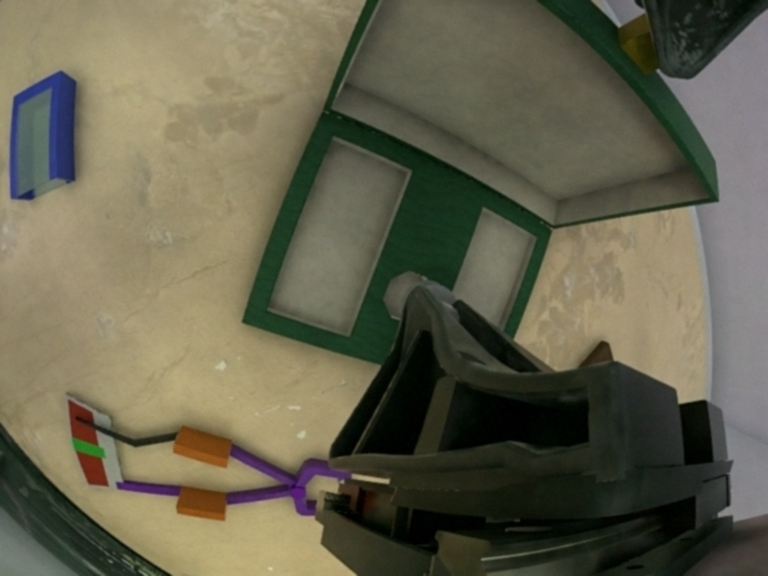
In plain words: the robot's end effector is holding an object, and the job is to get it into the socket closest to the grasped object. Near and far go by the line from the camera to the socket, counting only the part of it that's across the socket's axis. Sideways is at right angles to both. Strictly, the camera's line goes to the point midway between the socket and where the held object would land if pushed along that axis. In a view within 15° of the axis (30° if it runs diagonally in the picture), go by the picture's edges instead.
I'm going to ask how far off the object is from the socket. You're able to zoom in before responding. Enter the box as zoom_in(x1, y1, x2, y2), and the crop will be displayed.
zoom_in(330, 220, 470, 360)
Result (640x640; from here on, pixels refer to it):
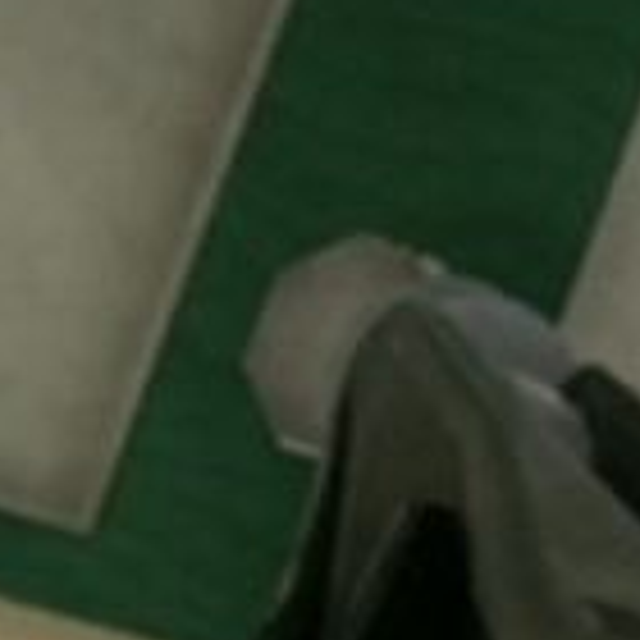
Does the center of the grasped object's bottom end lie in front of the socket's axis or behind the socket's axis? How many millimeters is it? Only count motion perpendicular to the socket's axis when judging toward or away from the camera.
in front, 3.9 mm
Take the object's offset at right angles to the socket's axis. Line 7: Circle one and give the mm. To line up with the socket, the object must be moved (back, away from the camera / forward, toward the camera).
Back, away from the camera, 3.9 mm
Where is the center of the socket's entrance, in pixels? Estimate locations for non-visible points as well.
(364, 355)
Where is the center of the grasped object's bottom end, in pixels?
(431, 391)
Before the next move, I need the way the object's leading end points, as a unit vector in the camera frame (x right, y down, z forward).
[-0.20, -0.22, 0.96]
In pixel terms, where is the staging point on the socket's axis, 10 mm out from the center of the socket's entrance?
(392, 370)
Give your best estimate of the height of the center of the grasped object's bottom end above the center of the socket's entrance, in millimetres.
30.8 mm
